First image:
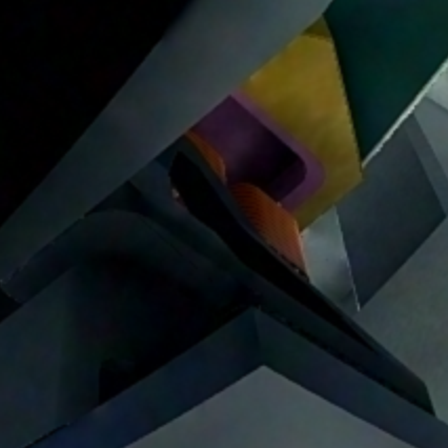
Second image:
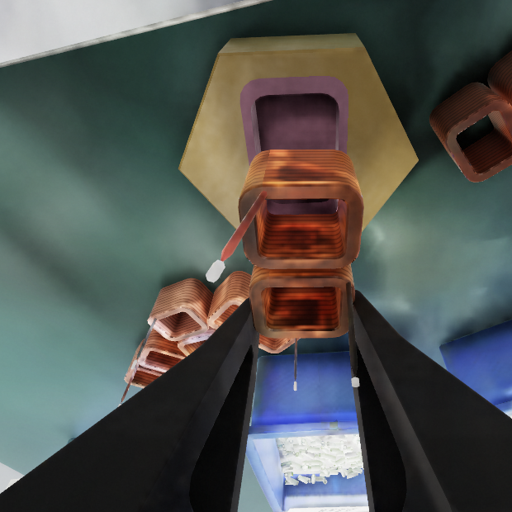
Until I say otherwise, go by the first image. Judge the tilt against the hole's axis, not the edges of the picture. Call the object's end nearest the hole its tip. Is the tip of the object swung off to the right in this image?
No.

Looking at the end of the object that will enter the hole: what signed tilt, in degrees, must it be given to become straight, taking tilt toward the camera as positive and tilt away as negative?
-3°

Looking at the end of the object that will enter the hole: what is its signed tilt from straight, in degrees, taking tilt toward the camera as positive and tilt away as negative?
3°

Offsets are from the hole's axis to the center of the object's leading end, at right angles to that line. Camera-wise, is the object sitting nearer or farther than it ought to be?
nearer

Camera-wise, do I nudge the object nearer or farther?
farther

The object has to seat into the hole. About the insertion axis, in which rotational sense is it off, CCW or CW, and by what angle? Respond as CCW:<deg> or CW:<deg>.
CW:2

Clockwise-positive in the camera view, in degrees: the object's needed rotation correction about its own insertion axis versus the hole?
-2°

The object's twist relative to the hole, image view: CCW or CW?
CW

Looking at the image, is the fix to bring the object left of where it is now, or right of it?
The fix is to bring it right.

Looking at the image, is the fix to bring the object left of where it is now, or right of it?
The fix is to bring it right.
